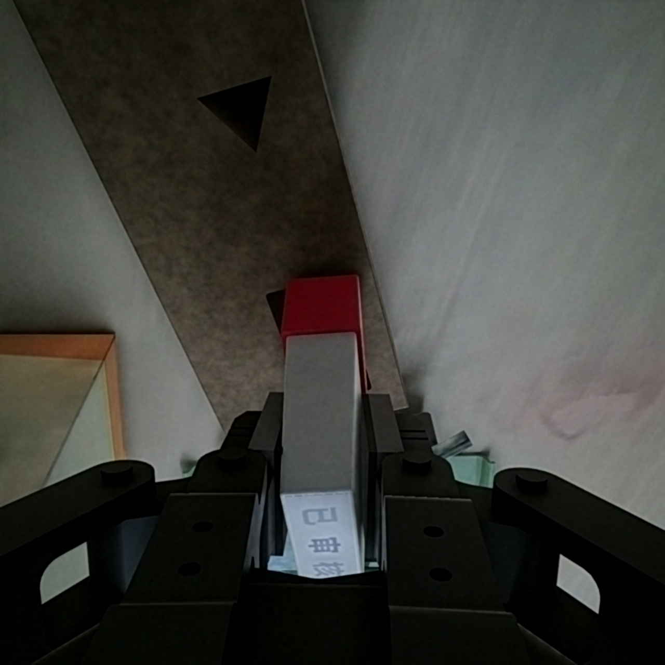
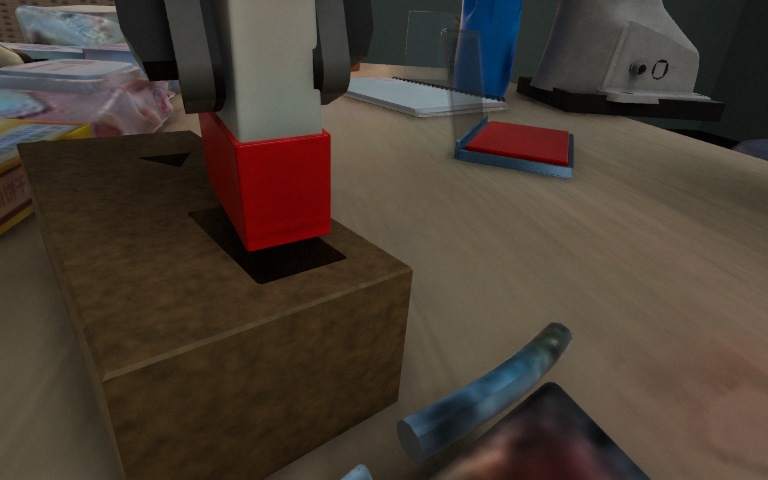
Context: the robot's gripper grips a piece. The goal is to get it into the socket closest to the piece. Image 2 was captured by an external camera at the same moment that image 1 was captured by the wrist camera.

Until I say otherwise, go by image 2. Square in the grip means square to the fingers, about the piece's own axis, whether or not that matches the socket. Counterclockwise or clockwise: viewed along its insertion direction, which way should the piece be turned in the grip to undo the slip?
It should be turned clockwise in the grip.

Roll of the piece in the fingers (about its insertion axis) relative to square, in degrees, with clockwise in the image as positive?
-6°

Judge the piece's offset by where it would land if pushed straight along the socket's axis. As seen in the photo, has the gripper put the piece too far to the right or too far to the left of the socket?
It has put it too far to the right.

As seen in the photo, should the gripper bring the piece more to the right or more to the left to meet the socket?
It should bring it more to the left.

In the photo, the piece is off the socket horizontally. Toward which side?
The right side

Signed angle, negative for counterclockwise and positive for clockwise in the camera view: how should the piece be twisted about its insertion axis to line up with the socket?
-10°

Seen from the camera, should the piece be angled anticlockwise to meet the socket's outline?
Yes

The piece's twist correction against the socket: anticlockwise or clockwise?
The twist correction is anticlockwise.

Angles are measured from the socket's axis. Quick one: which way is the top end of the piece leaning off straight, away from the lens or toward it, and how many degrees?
Toward the lens, 5°

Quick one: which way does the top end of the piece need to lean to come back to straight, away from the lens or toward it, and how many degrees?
Away from the lens, 5°

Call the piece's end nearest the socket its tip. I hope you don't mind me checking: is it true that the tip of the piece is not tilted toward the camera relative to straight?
Yes

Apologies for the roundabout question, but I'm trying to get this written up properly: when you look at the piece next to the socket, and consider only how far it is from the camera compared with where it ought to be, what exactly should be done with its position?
Move it closer to the camera

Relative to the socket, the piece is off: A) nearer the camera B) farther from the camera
B

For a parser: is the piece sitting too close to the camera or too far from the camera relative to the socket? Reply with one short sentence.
It is too far from the camera.

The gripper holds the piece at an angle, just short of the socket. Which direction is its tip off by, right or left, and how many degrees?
Right, 2 degrees
